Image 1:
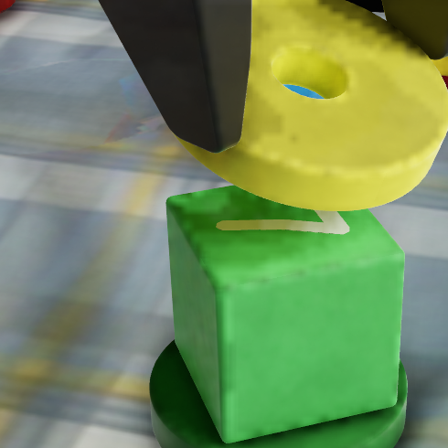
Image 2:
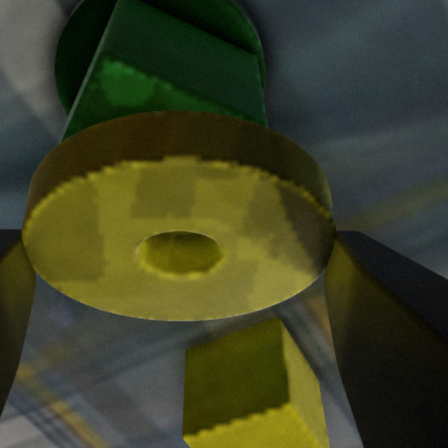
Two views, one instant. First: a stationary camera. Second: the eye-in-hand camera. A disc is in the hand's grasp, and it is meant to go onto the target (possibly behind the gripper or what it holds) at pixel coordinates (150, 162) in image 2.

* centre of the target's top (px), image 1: [280, 221]
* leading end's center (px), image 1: [297, 111]
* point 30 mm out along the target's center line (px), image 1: [278, 40]
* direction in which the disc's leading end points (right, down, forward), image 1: [-0.22, 0.66, 0.72]
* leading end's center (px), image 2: [180, 209]
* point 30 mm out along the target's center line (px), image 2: [134, 280]
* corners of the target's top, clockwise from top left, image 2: [99, 49], [271, 126], [192, 254], [37, 195]
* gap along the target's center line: 16.3 mm
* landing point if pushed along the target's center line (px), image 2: [183, 153]
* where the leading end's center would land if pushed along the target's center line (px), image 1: [297, 204]

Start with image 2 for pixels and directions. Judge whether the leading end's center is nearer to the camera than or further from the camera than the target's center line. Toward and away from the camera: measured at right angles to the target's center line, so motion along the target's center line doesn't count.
nearer

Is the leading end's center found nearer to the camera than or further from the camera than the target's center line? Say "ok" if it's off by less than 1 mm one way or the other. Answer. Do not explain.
nearer

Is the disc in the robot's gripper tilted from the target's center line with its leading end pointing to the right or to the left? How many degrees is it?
3° left

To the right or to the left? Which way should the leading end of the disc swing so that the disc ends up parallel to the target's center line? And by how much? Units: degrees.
3° right

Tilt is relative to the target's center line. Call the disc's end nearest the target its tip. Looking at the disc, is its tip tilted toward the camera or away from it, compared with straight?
toward

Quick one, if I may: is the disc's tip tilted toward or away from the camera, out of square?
Toward

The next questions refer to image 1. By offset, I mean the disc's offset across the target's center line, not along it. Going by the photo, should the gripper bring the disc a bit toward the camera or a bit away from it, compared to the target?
A bit toward the camera, 5.3 mm.

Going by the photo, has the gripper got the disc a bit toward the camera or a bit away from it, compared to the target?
A bit away from the camera, 5.3 mm.

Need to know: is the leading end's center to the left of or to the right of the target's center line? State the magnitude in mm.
2.7 mm right

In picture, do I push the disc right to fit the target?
No
